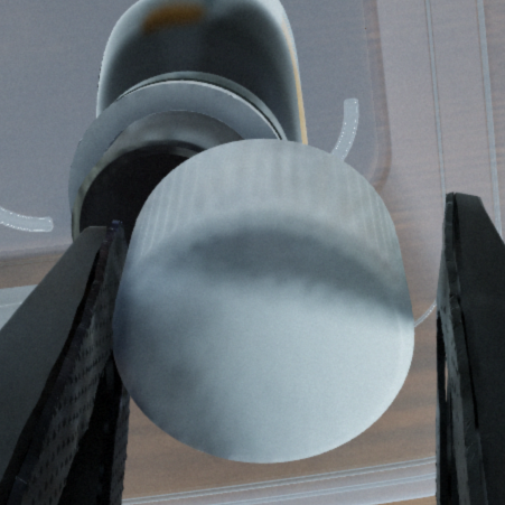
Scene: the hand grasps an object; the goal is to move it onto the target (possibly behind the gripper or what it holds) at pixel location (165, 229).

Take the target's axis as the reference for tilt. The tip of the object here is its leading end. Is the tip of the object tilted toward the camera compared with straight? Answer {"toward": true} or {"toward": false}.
{"toward": true}
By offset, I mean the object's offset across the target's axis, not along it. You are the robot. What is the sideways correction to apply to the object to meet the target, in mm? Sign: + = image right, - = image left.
-12 mm
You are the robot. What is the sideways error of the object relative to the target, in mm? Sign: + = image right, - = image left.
+12 mm
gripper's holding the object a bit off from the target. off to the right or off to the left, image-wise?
to the right
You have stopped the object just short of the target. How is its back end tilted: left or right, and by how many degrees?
Right, 4°
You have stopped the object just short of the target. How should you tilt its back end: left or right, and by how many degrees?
Left, 4°
